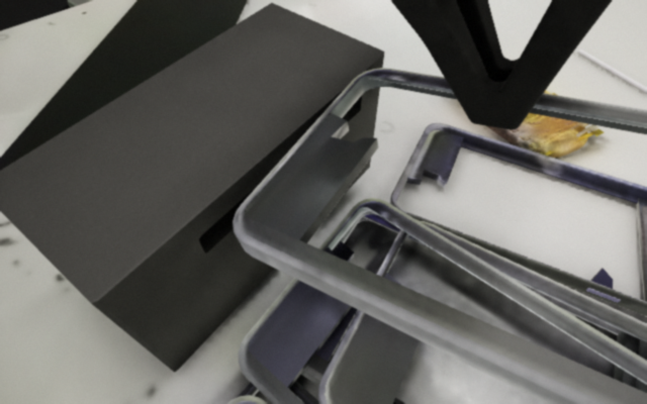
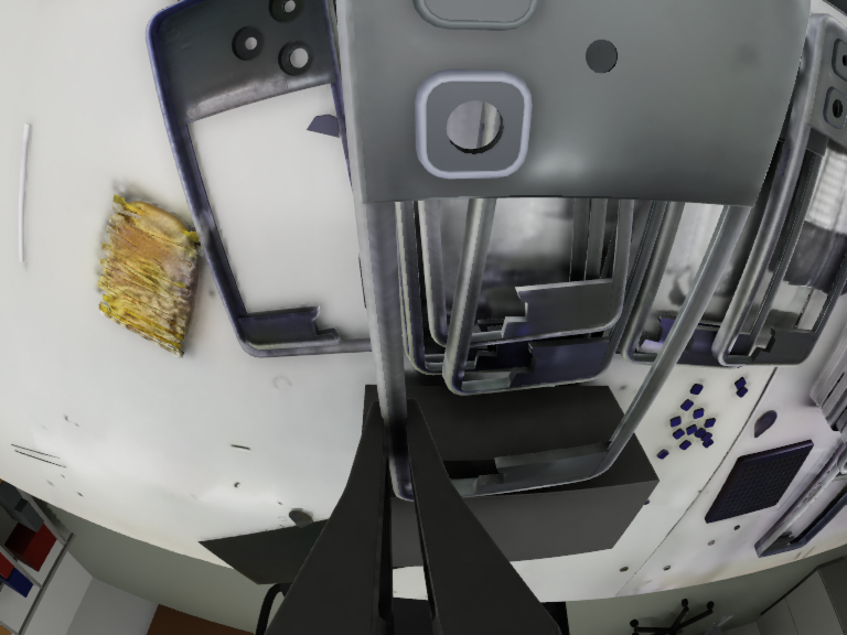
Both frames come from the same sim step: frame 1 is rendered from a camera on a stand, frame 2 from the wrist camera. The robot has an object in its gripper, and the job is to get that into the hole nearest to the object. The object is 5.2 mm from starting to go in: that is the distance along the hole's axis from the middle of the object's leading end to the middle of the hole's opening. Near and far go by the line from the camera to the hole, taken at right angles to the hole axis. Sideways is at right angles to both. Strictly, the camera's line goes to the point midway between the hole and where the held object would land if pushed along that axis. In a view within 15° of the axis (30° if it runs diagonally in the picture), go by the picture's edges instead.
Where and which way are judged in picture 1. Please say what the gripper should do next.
Swing the object's rear end 11.1° down in the image and 7.3° farther from the camera, pivoting on its leading end. Turn it 2.1° clockwise, as seen from its rear end. Shift the object 8.5 mm down in the image and 9.4 mm farther from the camera. Then push it straight in.
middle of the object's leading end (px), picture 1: (305, 142)
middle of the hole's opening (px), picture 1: (292, 164)
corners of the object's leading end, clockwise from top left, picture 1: (359, 70), (362, 89), (238, 233), (228, 215)
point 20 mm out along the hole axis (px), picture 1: (337, 191)
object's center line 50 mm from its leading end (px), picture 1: (454, 186)
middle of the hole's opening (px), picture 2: (499, 468)
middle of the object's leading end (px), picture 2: (503, 484)
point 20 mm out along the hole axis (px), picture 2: (509, 435)
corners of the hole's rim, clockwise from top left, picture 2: (396, 460), (588, 454), (594, 470), (396, 478)
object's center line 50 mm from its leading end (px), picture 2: (526, 413)
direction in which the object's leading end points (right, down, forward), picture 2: [0.01, 0.72, 0.69]
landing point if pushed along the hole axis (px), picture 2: (500, 492)
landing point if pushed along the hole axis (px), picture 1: (293, 135)

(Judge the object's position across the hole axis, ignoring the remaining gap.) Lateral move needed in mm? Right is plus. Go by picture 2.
-3.4 mm

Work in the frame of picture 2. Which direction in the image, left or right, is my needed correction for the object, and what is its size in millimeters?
Left, 3.4 mm

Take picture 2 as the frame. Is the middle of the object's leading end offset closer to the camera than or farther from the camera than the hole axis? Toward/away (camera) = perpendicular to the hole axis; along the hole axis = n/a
closer

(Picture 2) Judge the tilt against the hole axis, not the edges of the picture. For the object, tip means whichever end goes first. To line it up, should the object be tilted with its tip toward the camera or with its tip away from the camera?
Tilt it 13.3° with its tip toward the camera.

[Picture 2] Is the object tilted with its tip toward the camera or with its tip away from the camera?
It's tilted 13.3° with its tip away from the camera.
